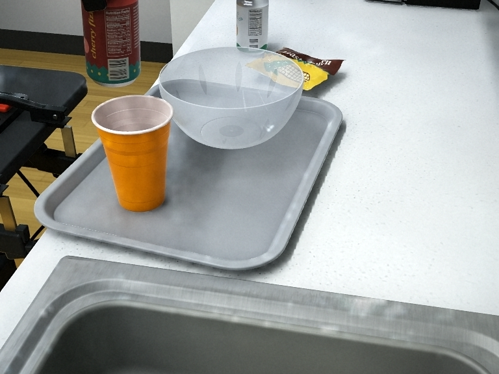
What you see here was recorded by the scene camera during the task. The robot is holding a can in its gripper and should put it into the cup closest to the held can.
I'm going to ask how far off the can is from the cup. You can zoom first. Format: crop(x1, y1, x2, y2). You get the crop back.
crop(0, 0, 240, 240)
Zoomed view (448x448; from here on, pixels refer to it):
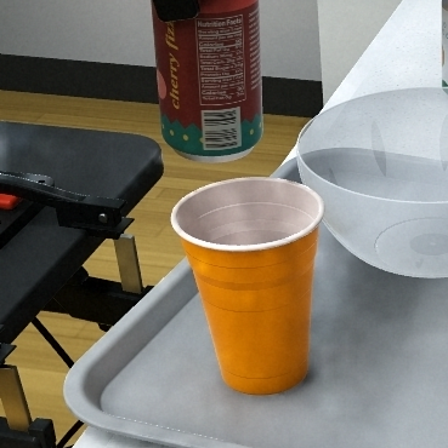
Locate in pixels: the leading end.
(213, 145)
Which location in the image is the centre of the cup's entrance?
(248, 210)
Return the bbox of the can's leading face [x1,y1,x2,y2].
[171, 127, 254, 163]
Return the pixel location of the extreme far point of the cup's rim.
(244, 179)
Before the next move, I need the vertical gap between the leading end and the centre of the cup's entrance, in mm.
45.0
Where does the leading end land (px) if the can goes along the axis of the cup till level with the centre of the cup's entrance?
(221, 214)
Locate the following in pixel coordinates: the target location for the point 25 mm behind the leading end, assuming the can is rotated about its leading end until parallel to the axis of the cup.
(208, 104)
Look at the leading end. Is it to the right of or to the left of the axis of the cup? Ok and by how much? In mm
16.1 mm left
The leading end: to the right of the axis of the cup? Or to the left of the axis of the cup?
left
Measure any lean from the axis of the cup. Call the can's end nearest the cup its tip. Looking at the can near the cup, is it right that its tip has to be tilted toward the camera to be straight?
Yes
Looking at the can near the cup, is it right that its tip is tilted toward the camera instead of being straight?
No
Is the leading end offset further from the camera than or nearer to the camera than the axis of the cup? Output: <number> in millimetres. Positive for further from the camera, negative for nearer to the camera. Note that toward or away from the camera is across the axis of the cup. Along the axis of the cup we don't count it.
-2.2
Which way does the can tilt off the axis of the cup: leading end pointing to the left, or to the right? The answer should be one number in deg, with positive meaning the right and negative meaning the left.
-3
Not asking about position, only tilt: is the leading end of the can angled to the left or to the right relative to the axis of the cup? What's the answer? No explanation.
left
